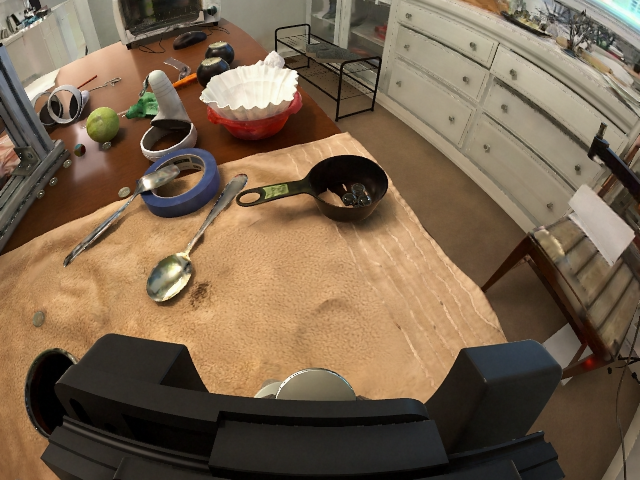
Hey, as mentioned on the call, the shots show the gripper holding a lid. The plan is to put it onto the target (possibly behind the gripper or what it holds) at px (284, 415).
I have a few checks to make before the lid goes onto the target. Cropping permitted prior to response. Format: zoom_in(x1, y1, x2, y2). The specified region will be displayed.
zoom_in(200, 250, 430, 480)
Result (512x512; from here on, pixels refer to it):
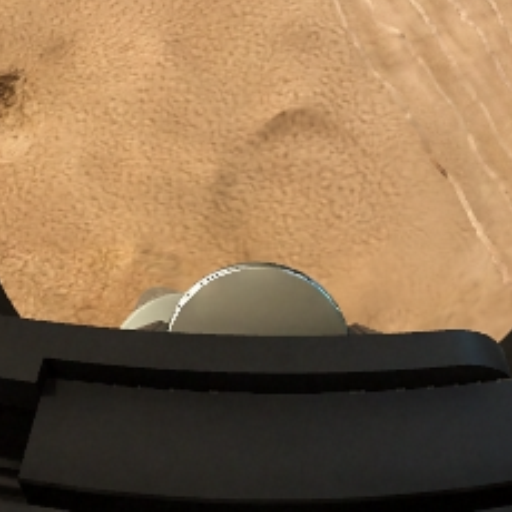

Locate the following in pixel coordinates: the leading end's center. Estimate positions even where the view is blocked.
[257, 350]

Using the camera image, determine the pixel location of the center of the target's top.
[187, 367]

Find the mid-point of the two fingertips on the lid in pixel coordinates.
[252, 338]

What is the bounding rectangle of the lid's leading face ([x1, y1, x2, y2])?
[164, 261, 350, 437]

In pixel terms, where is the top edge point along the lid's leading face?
[257, 261]

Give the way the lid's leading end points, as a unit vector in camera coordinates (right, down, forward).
[-0.02, 0.42, 0.91]

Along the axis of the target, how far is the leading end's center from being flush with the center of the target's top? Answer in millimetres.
Unclear when looking along the axis: roughly 0 to 17 mm. A look from the side would settle it.

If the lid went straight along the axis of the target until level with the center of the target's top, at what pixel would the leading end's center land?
[257, 351]

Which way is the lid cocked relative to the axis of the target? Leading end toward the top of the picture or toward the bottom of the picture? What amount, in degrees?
Unclear from this view: probably between 28° up and 5° down. I'd look again from closer, or from another side.

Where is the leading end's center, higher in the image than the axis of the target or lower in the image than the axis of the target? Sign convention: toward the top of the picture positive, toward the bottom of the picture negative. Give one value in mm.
4.4

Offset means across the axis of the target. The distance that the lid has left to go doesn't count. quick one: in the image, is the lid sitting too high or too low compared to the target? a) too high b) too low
a
